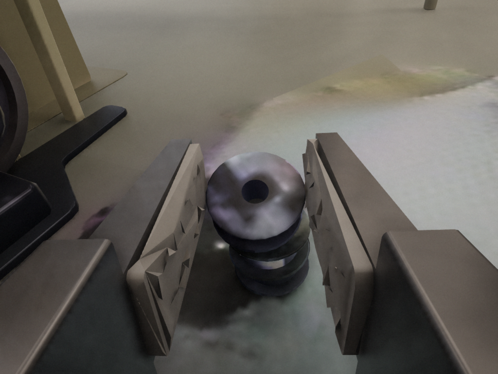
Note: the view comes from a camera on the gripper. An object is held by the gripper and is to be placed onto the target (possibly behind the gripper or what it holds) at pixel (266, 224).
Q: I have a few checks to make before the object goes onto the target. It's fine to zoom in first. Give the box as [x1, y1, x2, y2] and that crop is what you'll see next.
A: [170, 90, 370, 290]
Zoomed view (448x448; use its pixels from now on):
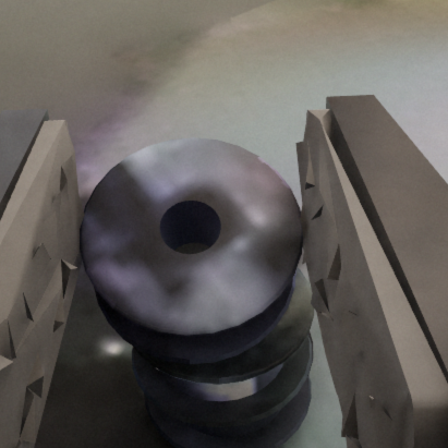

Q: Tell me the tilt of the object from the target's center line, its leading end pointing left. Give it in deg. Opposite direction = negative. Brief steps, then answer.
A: Leading end at (193, 267)
10 mm back along its center line: (189, 221)
If it were straight, that would be at (186, 196)
The difference has a component of 1.7 px right
At about 10.23 px/mm, that's 1.7 / 10.23 = 0.2 mm
Its top leans asin(0.2 / 10) = 1° that way, so its leading end points left
So: 1

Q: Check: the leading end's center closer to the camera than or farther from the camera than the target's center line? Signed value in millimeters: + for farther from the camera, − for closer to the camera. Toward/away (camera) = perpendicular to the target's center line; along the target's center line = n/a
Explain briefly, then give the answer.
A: Leading end at (193, 267), target at (216, 301)
Gap along the axis ≈ 6.1 mm
Pushed straight on, it lands at (197, 304)
Its miss has a component of 2.2 px closer to the camera
Scale that way ≈ 6.56 px/mm
Offset = 2.2 / 6.56 = 0.3 mm
So: -0.3

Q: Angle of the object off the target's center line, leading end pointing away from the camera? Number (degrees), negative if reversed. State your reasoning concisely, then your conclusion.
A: If it were straight, the object would be seen about 45° from end-on
It's seen about 26° from end-on
Its top leans 45 - 26 = 19° closer to the camera, so its leading end points farther from the camera
So: 19

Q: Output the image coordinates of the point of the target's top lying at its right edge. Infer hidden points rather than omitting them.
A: (313, 292)

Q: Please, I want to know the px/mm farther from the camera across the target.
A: 6.5

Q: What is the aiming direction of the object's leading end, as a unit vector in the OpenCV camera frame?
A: [0.06, 0.50, 0.86]
